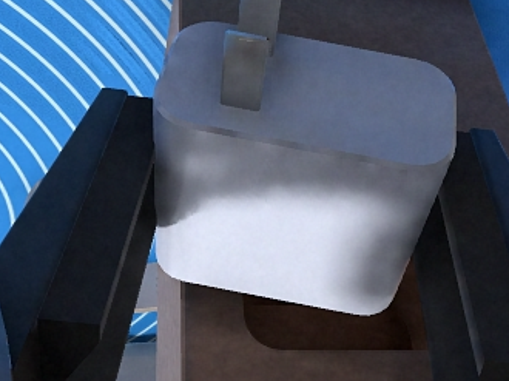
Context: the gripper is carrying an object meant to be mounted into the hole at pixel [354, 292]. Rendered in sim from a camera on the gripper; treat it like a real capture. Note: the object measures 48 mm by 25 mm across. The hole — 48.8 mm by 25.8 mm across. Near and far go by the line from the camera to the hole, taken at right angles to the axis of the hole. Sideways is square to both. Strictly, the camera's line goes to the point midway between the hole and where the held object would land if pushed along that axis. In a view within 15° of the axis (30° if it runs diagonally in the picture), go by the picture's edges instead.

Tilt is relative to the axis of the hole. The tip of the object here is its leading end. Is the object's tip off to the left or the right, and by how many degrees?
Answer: The right, 6°
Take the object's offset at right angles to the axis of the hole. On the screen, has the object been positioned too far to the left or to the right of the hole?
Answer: It has been positioned too far to the left.
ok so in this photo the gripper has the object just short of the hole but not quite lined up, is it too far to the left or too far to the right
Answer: too far to the left
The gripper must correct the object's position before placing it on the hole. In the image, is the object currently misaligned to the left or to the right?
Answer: To the left
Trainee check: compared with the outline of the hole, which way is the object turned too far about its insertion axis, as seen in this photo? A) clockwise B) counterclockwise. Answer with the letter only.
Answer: A
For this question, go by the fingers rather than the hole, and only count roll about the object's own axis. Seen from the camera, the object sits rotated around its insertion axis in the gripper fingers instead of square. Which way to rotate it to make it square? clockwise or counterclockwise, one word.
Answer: counterclockwise
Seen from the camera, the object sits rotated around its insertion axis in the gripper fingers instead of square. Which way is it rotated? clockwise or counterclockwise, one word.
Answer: clockwise
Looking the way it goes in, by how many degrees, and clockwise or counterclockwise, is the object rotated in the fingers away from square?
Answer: It's rotated 5° clockwise away from square.
